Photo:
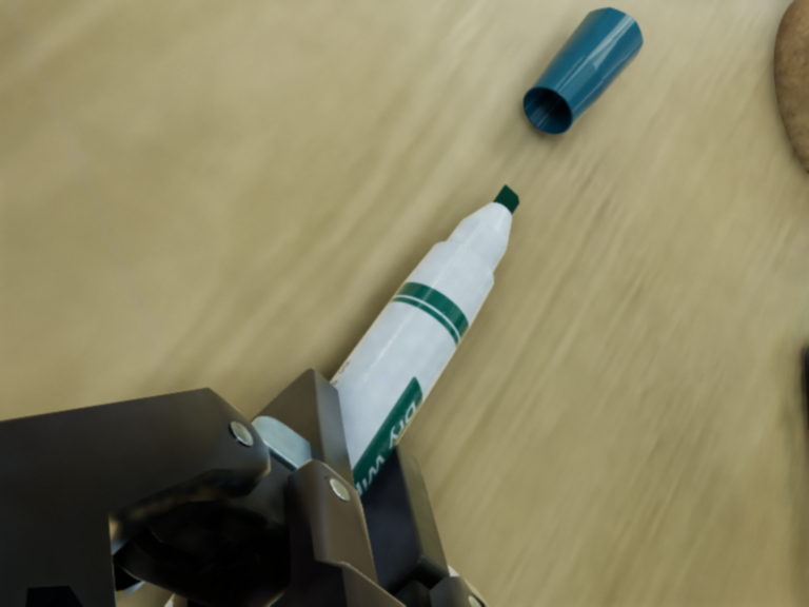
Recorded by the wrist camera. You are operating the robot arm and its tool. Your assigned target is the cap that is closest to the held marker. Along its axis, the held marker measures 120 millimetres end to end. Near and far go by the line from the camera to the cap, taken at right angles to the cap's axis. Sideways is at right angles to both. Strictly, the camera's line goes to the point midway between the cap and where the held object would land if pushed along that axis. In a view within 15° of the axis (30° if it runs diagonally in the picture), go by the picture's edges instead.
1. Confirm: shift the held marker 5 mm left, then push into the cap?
Not yet. Tilt the held marker's back end 4.4° left and 2.6° to the near side, pivoting on its leading end. Then make that move, and guide it straight in.
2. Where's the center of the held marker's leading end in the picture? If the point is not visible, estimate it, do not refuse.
(511, 189)
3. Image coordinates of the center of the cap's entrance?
(547, 111)
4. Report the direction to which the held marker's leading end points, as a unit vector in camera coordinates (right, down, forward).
[0.52, -0.74, 0.42]
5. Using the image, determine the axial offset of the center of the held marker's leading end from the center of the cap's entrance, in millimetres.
25
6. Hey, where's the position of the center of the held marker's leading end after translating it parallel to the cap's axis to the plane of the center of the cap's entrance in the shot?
(563, 126)
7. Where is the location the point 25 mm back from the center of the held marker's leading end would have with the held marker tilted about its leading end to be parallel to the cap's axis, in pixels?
(453, 259)
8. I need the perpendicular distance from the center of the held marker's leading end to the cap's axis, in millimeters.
5
